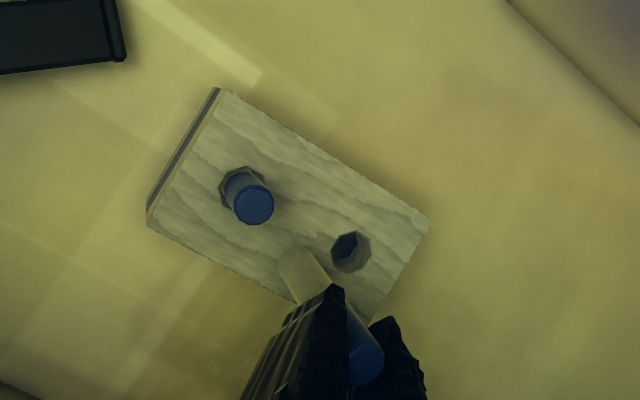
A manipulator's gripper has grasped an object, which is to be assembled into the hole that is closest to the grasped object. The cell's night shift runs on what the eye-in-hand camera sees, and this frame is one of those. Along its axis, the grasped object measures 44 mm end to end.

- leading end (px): (295, 263)
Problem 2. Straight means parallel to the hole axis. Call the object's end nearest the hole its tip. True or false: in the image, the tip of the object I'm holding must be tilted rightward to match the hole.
True
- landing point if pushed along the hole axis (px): (292, 259)
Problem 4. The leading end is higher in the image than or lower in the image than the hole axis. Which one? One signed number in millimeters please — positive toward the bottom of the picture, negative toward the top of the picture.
+0.3
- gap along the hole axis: 2.9 mm
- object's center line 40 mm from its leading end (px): (355, 353)
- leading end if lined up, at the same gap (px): (355, 256)
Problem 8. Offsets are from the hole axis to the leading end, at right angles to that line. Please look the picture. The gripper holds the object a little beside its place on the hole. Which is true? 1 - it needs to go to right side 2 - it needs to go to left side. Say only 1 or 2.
1
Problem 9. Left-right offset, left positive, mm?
15.3 mm
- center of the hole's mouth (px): (351, 253)
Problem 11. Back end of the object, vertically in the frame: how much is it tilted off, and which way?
7°, down
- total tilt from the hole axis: 7°
